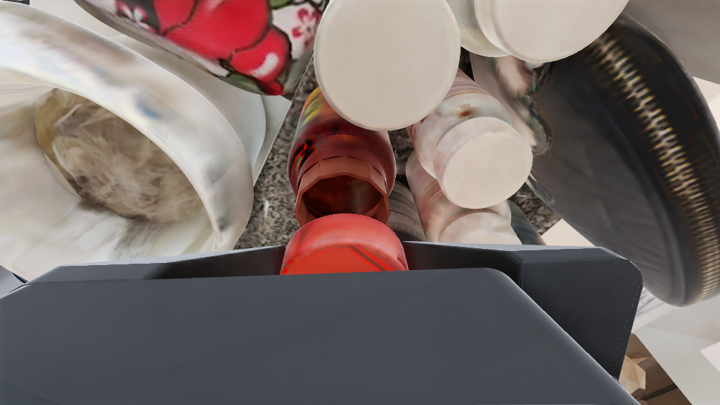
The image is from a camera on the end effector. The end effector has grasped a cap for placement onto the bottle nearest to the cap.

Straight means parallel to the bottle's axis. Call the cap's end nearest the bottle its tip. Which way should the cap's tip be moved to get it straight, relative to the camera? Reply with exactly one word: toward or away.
toward
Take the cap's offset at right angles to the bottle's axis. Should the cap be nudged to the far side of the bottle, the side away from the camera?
No
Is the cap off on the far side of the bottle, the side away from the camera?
Yes
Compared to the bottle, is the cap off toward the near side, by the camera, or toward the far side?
Toward the far side, 8.1 mm.
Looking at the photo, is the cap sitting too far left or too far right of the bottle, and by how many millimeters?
Too far right, 0.8 mm
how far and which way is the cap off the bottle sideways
0.8 mm right
